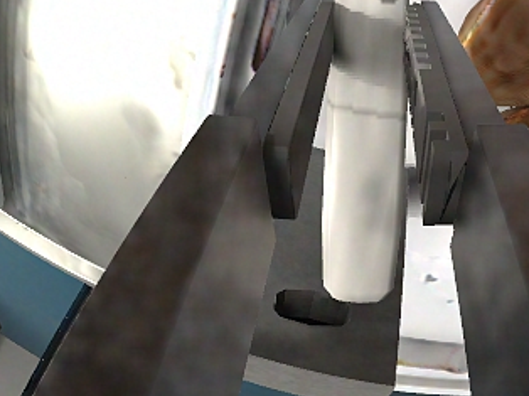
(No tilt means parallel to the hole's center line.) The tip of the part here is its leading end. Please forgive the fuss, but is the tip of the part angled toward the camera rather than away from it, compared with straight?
Yes

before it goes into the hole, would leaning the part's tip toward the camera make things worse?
yes

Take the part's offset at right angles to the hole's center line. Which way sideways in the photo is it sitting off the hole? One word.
right

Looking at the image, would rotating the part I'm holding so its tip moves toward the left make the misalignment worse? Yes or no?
No
